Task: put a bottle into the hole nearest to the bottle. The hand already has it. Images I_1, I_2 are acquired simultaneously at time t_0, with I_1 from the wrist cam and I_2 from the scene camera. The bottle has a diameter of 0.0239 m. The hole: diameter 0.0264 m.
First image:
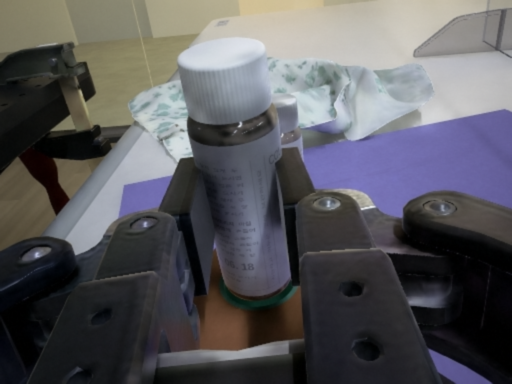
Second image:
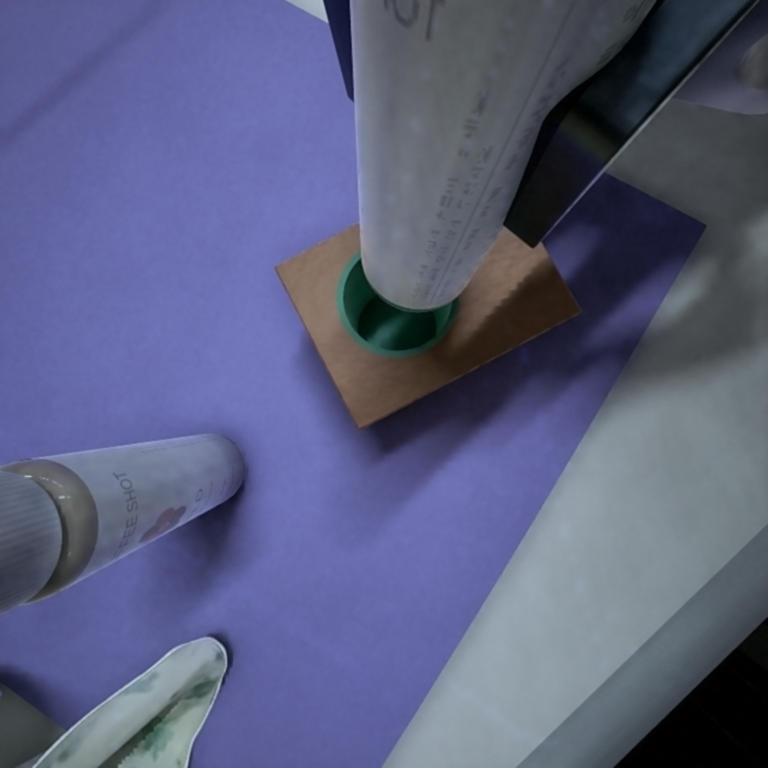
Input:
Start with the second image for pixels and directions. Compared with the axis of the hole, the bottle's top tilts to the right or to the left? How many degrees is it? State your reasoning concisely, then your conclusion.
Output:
Leading end at [416, 263]
30 mm back along its center line: [446, 152]
If it were straight, that would be at [429, 167]
The difference has a component of 16.0 px to the right
At about 7.58 px/mm, that's 16.0 / 7.58 = 2.1 mm
Its top leans asin(2.1 / 30) = 4° that way, so its leading end points to the left
So: 4 degrees right

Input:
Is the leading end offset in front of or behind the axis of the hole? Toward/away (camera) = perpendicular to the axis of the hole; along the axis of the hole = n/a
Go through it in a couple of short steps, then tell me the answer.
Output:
The second image: leading end at [416, 263], hole at [397, 296]
The first image: leading end at [258, 275], hole at [259, 279]
Let g be the gap along the axis, d the offset away from the second image's camera, and s the offset to the right in the second image
s ≈ 3.6 mm
In the second image it looks 7.1 mm out along the axis: 0.31 g + 0.95 d - 0.06 s = 7.1
In the first image it looks 1.4 mm out along the axis: 0.74 g - 0.56 d - 0.38 s = 1.4
Solving: g = 7.7 mm, d = 5.2 mm
So: Behind

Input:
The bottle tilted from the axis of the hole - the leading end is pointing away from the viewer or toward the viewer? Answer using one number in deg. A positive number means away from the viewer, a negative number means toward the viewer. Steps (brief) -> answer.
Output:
If it were straight, the bottle would be seen about 24° from end-on
It's seen about 29° from end-on
Its top leans 29 - 24 = 5° away from the viewer, so its leading end points toward the viewer
So: -5

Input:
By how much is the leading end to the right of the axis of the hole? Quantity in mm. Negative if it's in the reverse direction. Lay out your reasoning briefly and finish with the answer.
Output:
Leading end at [416, 263], hole at [397, 296]
Gap along the axis ≈ 7.7 mm
Pushed straight in, it lands at [414, 276]
Its miss has a component of 15.0 px to the right
Scale that way ≈ 4.13 px/mm
Offset = 15.0 / 4.13 = 3.6 mm
So: 3.6

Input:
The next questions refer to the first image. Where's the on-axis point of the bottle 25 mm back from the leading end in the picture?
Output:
[249, 221]

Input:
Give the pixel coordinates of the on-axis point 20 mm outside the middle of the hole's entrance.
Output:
[253, 236]

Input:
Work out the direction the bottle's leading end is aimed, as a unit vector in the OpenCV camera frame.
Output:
[0.12, 0.79, 0.60]

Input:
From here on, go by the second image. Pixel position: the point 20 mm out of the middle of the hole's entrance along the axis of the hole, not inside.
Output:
[397, 261]

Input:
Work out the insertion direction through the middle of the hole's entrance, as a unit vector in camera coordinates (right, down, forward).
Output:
[0.03, 0.07, 1.00]

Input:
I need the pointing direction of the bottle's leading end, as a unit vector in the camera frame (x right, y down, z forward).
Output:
[-0.04, 0.14, 0.99]

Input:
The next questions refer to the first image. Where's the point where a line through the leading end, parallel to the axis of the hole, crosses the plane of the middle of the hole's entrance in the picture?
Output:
[260, 291]
